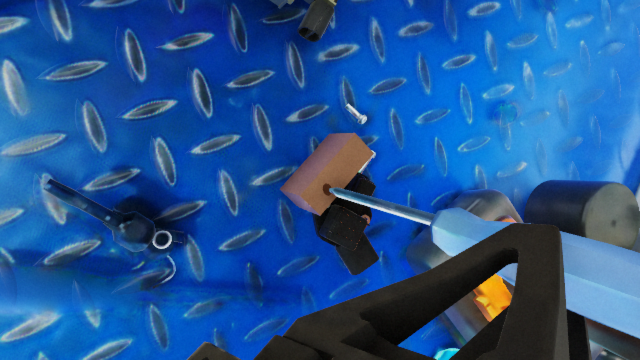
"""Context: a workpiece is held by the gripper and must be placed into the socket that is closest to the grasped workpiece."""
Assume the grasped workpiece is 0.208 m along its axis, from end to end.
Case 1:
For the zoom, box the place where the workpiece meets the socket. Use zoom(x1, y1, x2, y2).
zoom(270, 150, 370, 250)
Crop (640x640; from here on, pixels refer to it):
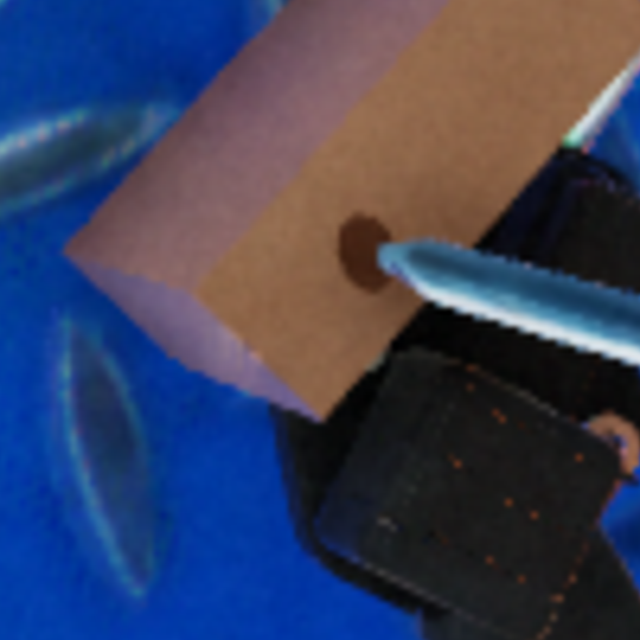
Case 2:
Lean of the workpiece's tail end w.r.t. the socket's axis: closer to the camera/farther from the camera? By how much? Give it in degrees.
7° farther
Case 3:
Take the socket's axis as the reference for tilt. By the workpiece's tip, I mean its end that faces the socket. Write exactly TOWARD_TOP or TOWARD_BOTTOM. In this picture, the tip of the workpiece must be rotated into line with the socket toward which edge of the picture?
TOWARD_BOTTOM
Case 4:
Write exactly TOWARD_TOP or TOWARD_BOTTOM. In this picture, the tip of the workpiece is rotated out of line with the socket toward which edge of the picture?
TOWARD_TOP
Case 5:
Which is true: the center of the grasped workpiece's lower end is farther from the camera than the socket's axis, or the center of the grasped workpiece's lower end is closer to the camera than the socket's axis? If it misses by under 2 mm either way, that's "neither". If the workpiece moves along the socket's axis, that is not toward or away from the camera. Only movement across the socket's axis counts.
neither
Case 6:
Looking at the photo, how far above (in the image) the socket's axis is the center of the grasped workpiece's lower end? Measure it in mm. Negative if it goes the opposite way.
0.2
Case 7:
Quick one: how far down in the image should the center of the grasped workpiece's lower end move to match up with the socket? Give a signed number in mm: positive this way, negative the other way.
0.2
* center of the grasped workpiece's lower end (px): (387, 256)
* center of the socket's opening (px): (366, 253)
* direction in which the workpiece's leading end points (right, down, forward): [-0.45, -0.15, 0.88]
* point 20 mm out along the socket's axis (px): (457, 275)
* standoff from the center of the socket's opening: 5.0 mm
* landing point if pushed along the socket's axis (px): (366, 250)
